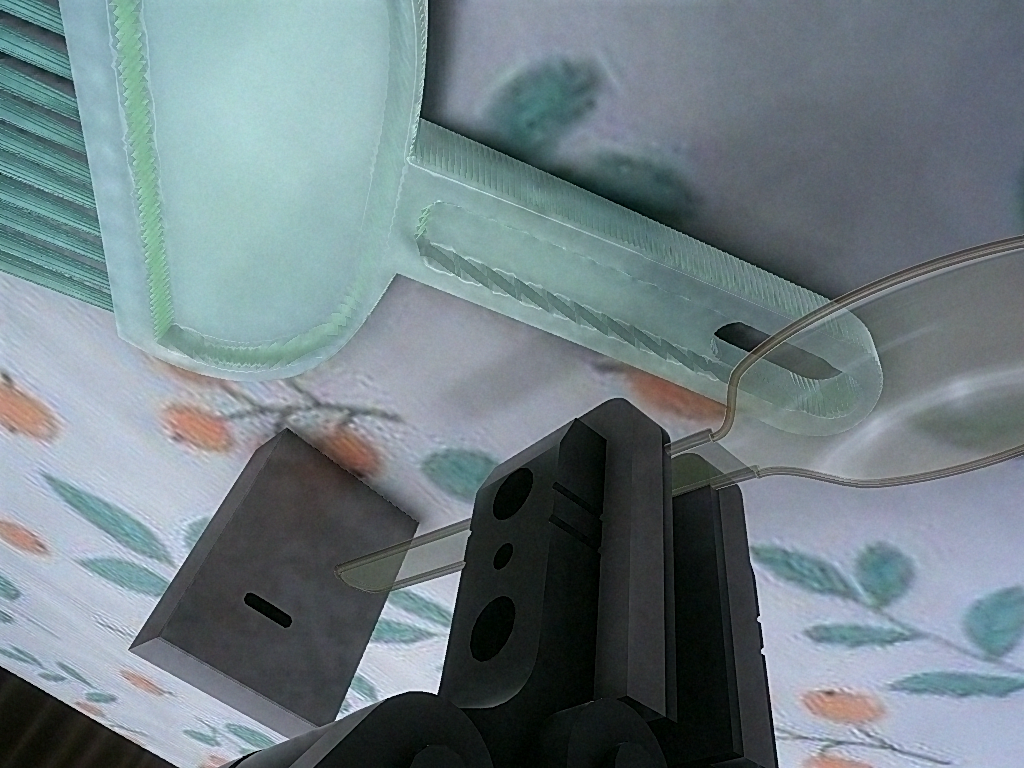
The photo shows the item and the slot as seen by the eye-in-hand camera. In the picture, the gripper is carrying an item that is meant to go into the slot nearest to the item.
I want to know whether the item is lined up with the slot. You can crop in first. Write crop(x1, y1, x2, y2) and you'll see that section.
crop(210, 440, 490, 720)
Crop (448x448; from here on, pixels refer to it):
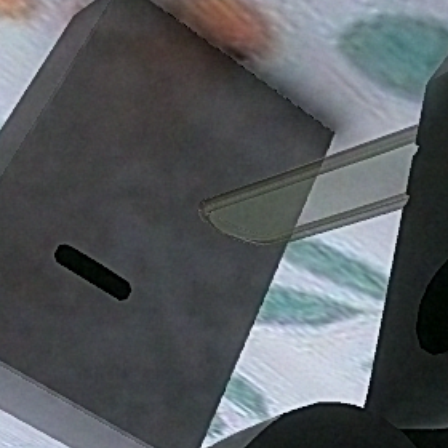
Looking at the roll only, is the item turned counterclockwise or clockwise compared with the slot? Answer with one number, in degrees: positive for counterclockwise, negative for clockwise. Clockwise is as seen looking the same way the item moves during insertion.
6
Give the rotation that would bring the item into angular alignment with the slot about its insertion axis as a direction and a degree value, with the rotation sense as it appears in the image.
clockwise 6 deg
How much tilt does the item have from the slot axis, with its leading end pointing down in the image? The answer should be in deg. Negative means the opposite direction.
-1
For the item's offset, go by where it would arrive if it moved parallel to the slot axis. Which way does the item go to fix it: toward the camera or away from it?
Toward the camera, 2 mm.
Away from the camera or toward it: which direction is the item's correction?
Toward the camera.
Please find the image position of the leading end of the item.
[221, 229]
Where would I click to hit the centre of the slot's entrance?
[93, 272]
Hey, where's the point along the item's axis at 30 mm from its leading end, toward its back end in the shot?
[373, 175]
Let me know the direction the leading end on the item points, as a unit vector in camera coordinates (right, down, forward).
[-0.65, 0.35, 0.68]
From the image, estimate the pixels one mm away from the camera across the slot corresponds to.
7.3
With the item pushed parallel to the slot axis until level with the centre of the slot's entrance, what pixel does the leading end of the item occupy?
[106, 274]
